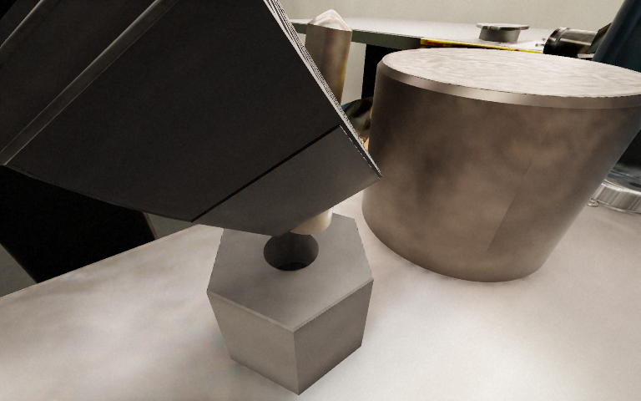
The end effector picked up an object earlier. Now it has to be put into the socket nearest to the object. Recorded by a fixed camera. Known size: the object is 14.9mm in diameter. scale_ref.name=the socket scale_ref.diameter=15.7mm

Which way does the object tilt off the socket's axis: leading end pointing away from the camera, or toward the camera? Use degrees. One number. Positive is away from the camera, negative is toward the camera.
-1

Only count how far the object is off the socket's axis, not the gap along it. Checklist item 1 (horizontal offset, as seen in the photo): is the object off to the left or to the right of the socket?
Right

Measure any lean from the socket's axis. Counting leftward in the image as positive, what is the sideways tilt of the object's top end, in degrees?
-8°

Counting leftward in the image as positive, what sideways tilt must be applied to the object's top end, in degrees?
8°

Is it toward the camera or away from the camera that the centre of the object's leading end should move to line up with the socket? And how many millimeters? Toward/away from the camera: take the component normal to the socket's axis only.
Away, 1 mm

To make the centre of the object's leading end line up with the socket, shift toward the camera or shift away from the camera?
Away

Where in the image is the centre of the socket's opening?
(291, 249)

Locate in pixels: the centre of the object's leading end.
(302, 215)

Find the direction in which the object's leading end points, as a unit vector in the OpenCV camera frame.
[-0.15, 0.82, 0.56]

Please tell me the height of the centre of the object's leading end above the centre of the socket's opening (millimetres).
13 mm

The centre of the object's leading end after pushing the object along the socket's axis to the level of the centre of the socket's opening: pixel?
(303, 249)

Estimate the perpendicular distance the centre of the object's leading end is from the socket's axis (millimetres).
4 mm
